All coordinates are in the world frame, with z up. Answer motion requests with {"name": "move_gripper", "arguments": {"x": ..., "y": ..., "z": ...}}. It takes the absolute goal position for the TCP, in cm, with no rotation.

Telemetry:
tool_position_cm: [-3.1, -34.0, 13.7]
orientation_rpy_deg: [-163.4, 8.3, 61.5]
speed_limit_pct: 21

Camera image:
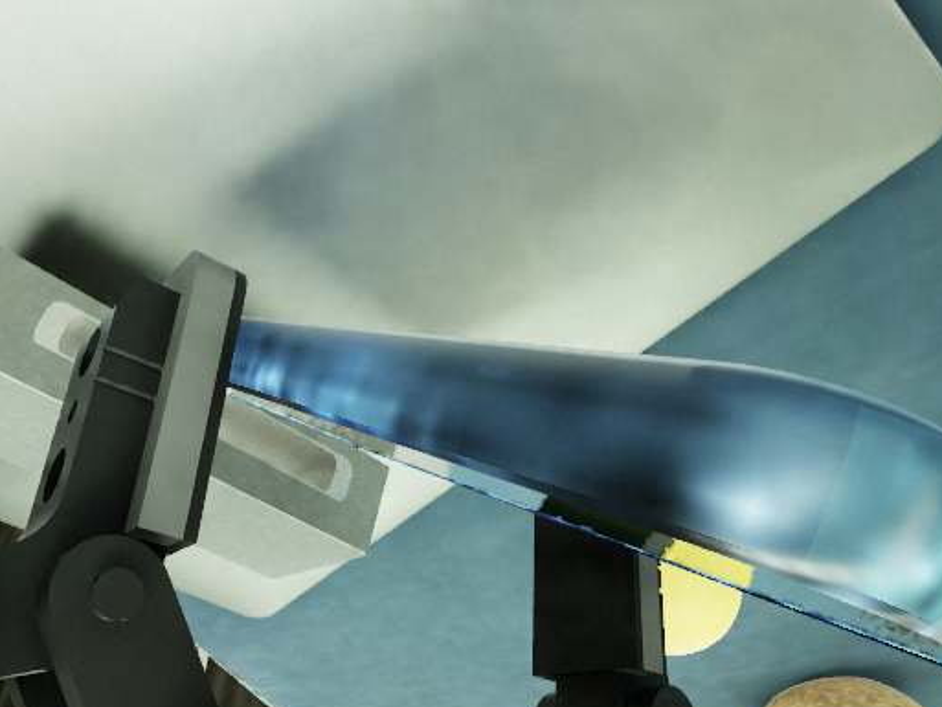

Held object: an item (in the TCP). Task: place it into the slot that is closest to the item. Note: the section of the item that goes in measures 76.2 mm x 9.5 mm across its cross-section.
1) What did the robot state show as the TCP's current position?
[-3.1, -34.0, 13.7]
